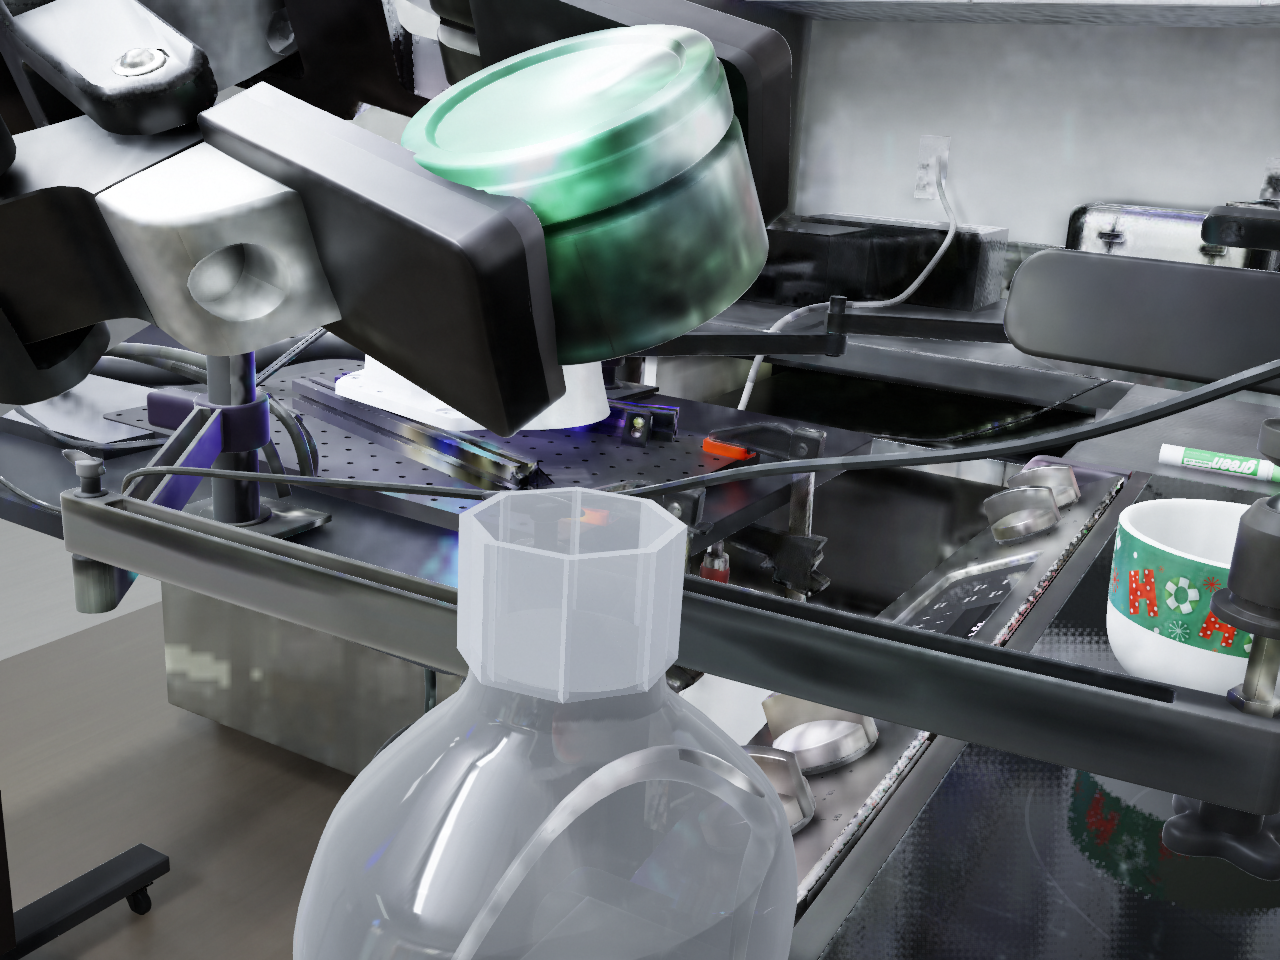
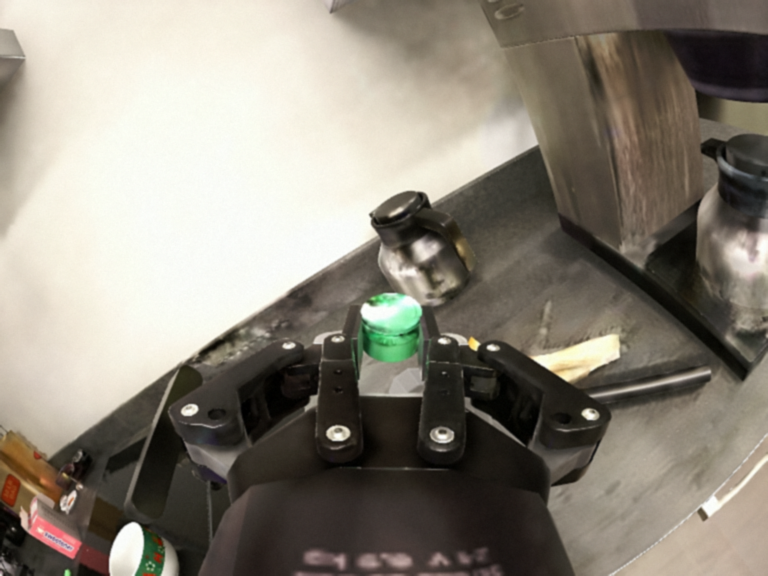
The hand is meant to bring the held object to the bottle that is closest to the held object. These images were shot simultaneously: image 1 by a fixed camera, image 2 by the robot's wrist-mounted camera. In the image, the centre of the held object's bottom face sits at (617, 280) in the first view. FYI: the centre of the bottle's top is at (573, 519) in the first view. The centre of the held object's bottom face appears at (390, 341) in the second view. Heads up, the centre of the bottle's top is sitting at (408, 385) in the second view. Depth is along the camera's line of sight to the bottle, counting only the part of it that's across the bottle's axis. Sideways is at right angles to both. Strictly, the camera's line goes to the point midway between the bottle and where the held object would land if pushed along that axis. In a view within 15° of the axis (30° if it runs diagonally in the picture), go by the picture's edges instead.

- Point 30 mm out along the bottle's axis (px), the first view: (584, 247)
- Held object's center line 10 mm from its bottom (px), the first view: (587, 188)
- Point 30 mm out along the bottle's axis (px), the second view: (383, 351)
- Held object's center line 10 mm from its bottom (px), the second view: (390, 326)
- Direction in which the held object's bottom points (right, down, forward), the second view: [0.01, 0.82, 0.57]
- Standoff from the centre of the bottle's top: 27.8 mm
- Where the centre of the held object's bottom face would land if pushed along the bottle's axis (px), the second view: (413, 372)
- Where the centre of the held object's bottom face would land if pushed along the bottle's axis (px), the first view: (604, 545)

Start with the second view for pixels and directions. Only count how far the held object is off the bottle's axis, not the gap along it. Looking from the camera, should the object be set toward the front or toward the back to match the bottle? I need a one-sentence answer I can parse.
It should be set toward the front.
